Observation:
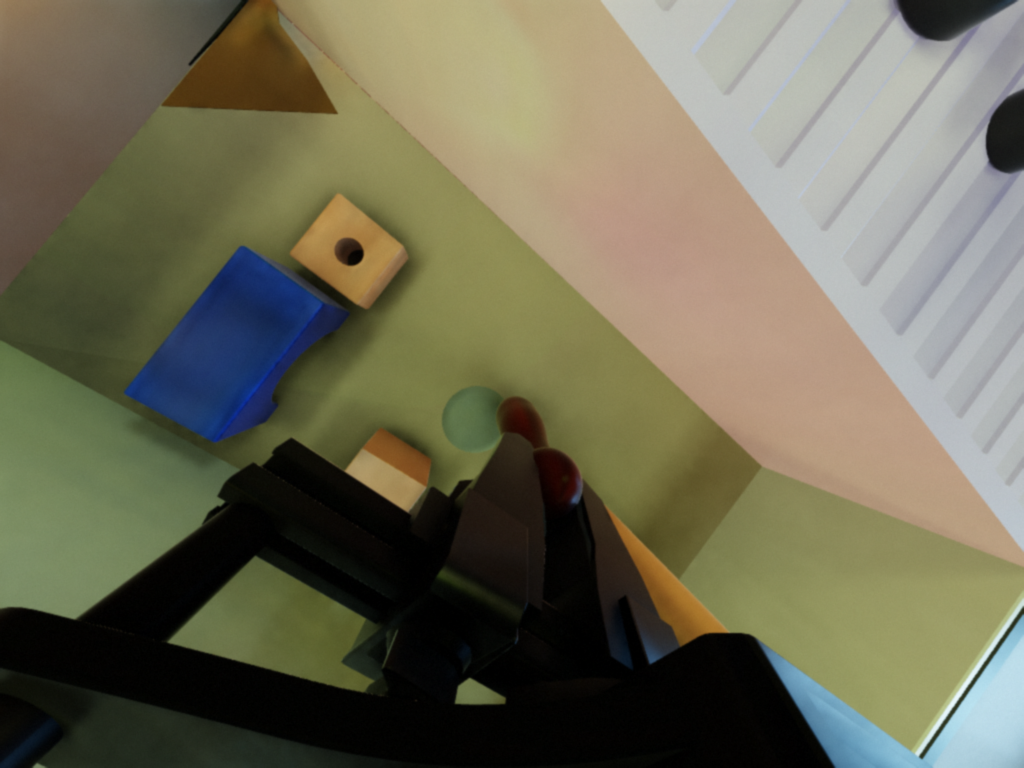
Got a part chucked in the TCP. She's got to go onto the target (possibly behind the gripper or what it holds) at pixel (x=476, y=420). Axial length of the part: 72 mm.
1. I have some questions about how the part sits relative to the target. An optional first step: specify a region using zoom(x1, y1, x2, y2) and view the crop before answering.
zoom(390, 330, 610, 550)
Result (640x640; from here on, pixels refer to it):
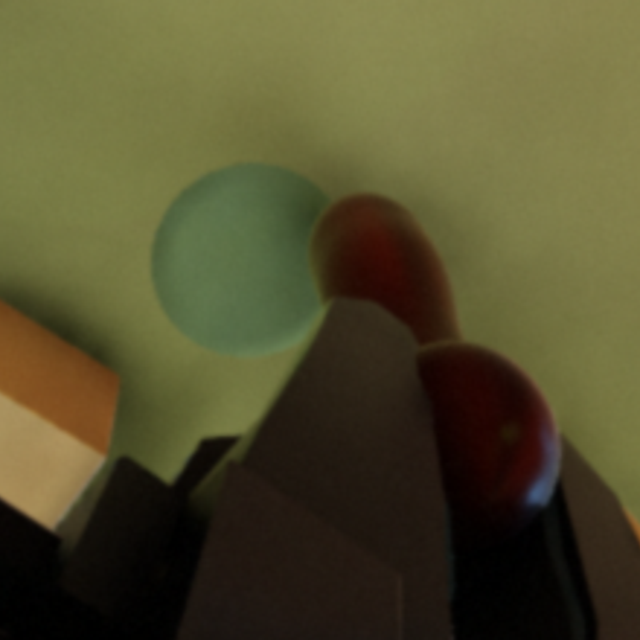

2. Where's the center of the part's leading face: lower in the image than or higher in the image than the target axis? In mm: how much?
higher, 5.2 mm

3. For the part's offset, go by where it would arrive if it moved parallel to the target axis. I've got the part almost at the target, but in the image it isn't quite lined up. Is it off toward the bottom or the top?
top

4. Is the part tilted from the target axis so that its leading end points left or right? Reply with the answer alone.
right

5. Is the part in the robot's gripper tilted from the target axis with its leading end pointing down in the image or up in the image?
up

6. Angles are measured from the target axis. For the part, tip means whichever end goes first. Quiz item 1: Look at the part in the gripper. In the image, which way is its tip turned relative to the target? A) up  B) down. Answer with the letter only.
A

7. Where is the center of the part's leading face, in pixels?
(361, 241)

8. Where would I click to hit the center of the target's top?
(252, 261)

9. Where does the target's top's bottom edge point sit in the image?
(254, 357)

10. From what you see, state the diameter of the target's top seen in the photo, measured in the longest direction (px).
201 px

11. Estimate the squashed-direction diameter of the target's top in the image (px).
191 px

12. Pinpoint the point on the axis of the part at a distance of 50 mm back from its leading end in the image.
(430, 380)

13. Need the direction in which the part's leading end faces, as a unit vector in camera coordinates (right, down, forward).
[-0.14, -0.20, 0.97]

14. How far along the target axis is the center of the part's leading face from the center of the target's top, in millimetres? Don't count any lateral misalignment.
Can't tell exactly from nearly end-on: about 4 to 20 mm. A side view would help.

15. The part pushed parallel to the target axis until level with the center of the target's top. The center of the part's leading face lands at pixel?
(348, 227)

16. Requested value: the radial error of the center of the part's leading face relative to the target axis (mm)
17.5 mm
